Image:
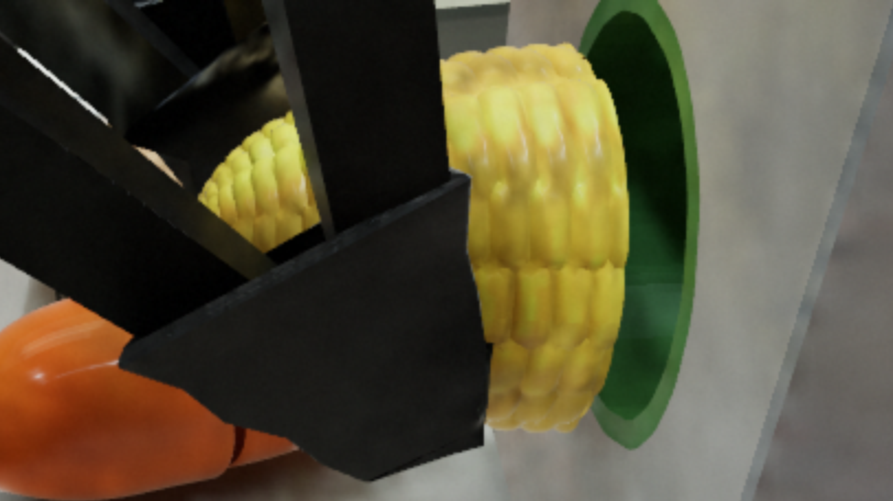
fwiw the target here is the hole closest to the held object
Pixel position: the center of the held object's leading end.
[558, 238]

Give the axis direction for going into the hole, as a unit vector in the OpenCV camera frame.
[0.98, -0.06, 0.18]

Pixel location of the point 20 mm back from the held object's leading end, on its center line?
[372, 239]

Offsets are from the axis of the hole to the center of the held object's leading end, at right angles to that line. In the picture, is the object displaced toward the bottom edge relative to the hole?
Yes

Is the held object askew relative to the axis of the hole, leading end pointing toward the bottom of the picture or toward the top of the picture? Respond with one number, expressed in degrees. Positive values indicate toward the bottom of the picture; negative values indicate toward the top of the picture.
+1.2

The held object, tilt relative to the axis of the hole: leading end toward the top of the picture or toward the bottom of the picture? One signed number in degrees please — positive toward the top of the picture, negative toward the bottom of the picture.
-1.2

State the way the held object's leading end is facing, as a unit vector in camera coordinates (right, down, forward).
[0.96, -0.05, 0.26]

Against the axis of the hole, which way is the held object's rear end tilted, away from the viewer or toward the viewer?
toward

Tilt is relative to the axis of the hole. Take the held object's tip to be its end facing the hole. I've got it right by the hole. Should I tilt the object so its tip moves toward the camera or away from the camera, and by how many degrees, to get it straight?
Tip toward the camera, 4.6°

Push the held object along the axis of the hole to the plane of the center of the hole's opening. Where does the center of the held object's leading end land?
[607, 236]

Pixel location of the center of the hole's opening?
[617, 216]

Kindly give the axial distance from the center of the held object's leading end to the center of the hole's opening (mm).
5.4

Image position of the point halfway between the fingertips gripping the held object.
[400, 332]

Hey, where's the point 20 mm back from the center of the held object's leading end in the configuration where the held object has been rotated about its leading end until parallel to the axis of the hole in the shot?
[369, 243]

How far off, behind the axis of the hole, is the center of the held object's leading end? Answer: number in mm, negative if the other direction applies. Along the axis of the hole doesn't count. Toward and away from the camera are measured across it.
+3.7

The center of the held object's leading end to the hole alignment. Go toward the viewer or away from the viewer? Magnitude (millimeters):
3.7 mm toward
